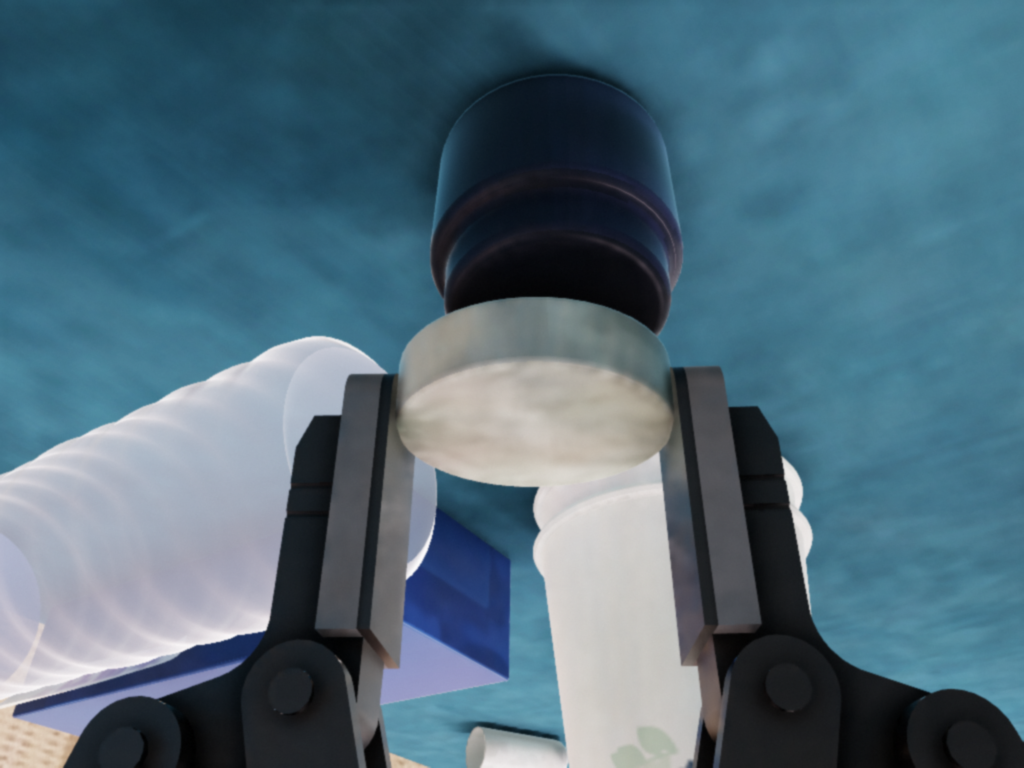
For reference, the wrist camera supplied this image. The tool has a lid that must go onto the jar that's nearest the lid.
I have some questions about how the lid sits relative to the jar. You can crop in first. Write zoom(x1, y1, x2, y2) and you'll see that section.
zoom(320, 100, 790, 570)
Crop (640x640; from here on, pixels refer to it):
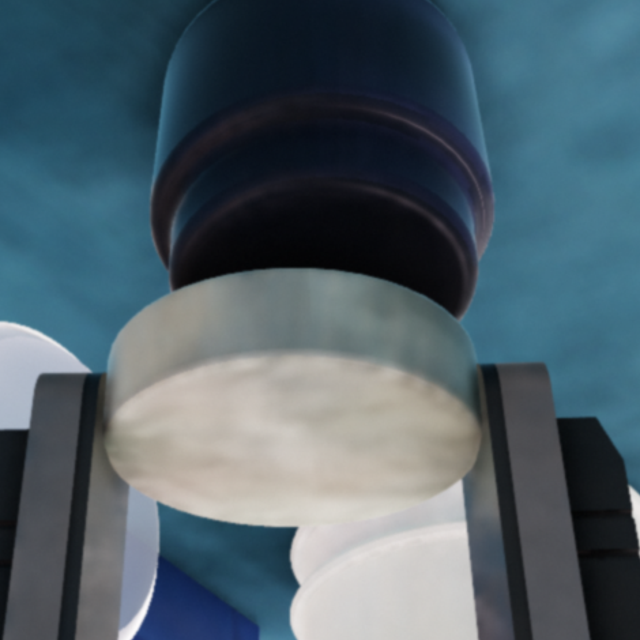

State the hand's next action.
Swing the lid's tail end 8° to the near side, pivoting on its leading end. Shift the lid 3.6 mm right and 3.3 mm to the near side. Then push it straight on.
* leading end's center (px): [291, 371]
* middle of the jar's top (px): [322, 294]
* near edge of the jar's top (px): [323, 177]
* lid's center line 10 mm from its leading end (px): [292, 452]
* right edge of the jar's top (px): [478, 291]
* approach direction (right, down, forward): [0.01, -0.79, 0.61]
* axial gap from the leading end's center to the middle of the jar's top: 8.3 mm
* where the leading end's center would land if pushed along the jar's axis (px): [291, 314]
